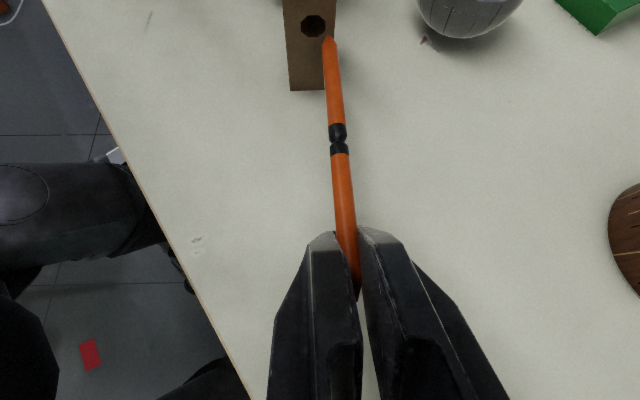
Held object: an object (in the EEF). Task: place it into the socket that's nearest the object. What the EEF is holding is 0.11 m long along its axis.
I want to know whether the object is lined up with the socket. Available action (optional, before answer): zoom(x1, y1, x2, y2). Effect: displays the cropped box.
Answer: zoom(280, 0, 380, 100)
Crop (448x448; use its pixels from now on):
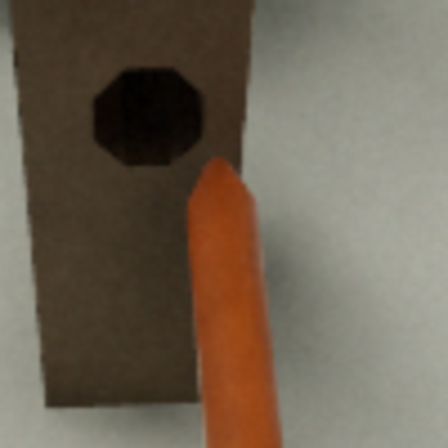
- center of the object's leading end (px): (217, 169)
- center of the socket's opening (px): (148, 119)
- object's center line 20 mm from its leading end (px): (231, 321)
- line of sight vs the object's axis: 38 degrees
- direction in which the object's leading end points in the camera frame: [-0.05, -0.90, 0.43]
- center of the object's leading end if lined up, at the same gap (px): (150, 140)
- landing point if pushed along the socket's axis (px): (215, 148)
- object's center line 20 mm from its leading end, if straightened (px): (234, 333)

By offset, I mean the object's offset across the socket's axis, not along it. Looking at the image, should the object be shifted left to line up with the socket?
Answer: Yes

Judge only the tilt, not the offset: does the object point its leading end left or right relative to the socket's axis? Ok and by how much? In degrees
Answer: 1 degree right

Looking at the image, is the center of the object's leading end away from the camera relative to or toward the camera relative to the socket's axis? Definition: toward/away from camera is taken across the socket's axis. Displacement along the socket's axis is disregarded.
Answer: away

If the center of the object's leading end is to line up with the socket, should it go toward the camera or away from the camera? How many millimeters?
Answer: 4 mm toward

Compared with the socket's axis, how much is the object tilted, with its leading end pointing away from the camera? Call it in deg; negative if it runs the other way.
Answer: 4

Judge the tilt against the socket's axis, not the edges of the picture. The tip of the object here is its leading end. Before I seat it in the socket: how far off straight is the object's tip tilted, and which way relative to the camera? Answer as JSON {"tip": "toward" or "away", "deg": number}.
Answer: {"tip": "away", "deg": 4}
